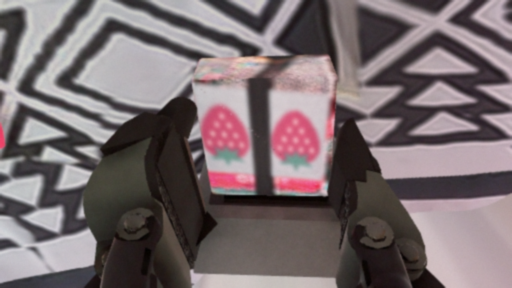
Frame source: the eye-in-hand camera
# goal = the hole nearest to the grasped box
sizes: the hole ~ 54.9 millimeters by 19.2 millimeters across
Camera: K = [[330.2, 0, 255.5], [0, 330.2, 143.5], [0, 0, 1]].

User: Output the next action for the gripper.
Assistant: Tilt the grasped box's rear end 8° away from the camera, pivoting on its leading end. Move the grasped box 4.1 mm right and 1.8 mm away from the camera. Then guide it straight in.

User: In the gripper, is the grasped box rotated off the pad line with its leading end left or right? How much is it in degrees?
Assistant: left, 4°
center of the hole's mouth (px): [278, 191]
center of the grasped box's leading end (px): [270, 181]
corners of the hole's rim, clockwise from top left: [223, 178], [331, 181], [338, 206], [219, 202]
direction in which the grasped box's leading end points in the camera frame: [-0.01, 0.79, 0.62]
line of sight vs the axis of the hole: 52°
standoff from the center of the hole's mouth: 6.7 mm
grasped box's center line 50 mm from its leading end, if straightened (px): [276, 79]
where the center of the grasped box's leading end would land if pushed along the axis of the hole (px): [269, 193]
